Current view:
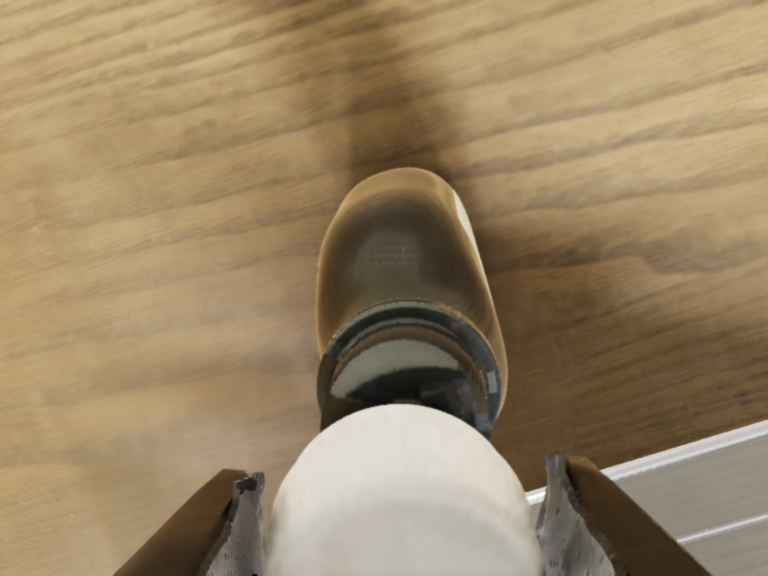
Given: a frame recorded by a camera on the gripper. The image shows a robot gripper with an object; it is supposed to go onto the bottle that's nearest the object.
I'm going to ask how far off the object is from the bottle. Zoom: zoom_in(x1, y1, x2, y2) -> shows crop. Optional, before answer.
zoom_in(210, 226, 560, 576)
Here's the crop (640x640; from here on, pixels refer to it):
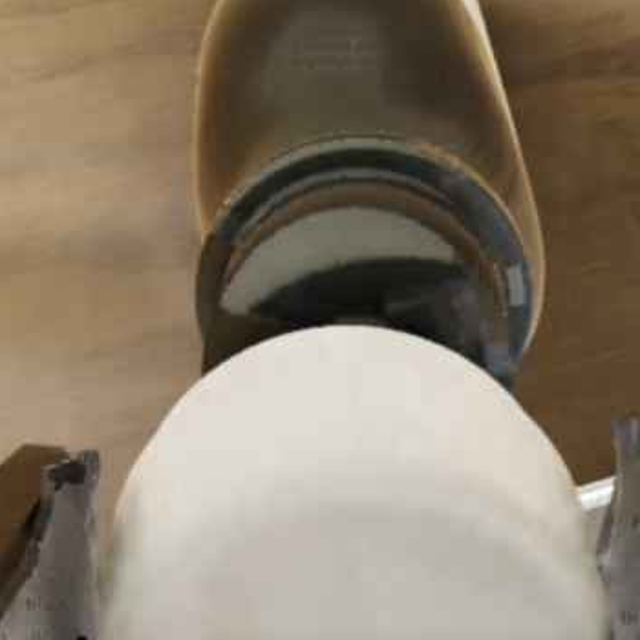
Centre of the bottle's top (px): [356, 375]
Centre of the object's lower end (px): [346, 524]
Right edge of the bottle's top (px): [514, 389]
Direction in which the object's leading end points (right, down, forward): [-0.01, -0.21, 0.98]
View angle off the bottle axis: 25°
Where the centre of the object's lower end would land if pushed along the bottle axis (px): [354, 420]
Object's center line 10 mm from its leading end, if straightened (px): [339, 608]

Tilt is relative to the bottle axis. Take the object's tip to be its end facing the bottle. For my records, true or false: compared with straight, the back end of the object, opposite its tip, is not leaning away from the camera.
True

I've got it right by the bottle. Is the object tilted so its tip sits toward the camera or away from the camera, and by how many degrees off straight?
Tip away from the camera, 3°

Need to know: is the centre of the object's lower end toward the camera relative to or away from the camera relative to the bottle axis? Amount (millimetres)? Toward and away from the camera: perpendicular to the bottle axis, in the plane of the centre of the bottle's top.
Away, 3.8 mm

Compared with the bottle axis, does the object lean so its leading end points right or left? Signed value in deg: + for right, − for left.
-4

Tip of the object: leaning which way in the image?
Left
